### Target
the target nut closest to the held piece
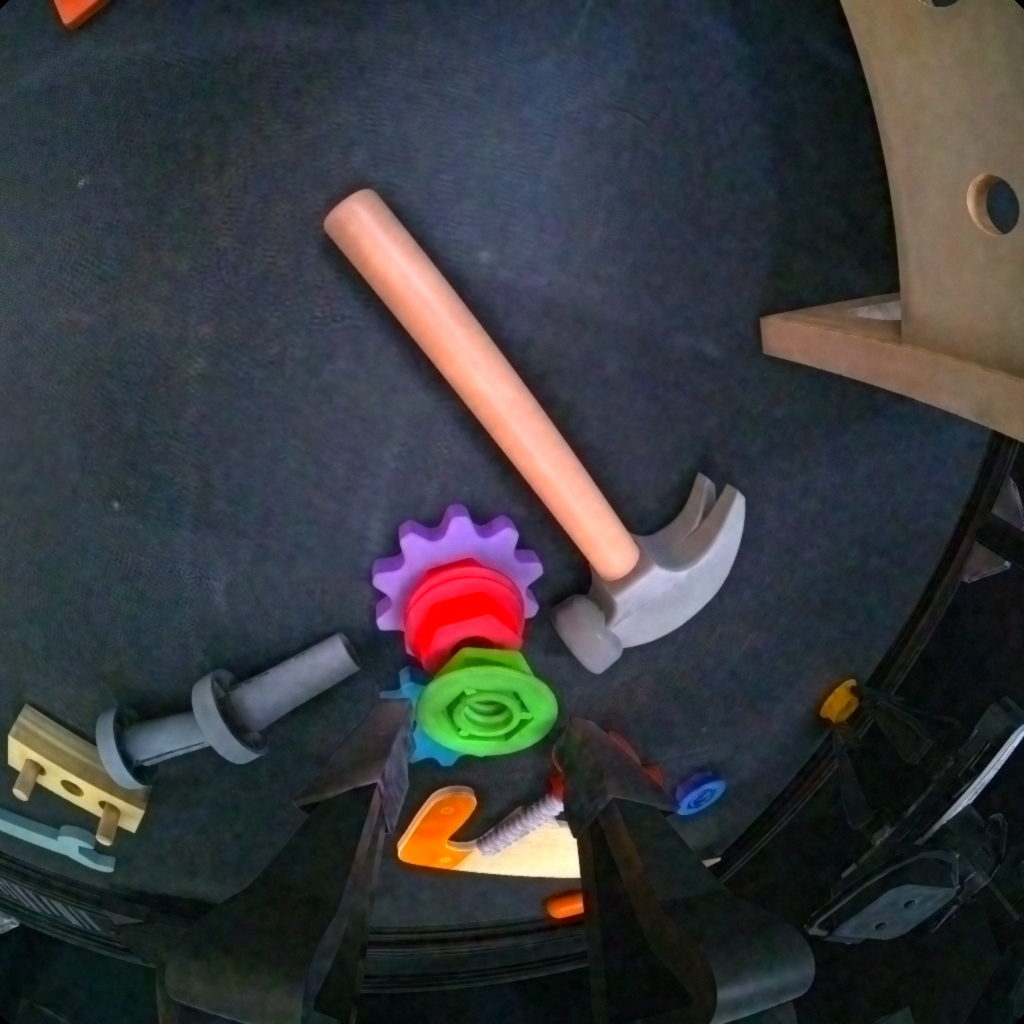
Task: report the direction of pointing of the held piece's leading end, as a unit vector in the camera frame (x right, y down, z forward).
[-0.04, -0.46, 0.88]
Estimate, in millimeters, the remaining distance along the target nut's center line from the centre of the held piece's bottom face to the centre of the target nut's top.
6 mm
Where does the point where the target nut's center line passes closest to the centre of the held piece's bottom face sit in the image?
(477, 669)
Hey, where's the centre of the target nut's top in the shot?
(473, 655)
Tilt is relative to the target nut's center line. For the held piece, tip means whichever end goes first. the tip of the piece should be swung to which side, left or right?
left
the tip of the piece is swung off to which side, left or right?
right
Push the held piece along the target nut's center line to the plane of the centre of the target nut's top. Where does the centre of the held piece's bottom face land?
(482, 666)
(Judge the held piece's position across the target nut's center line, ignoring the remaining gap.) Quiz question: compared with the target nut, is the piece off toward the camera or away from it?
Away from it
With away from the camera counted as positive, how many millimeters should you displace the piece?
-5 mm
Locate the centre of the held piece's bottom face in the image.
(486, 680)
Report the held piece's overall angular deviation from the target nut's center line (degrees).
12°
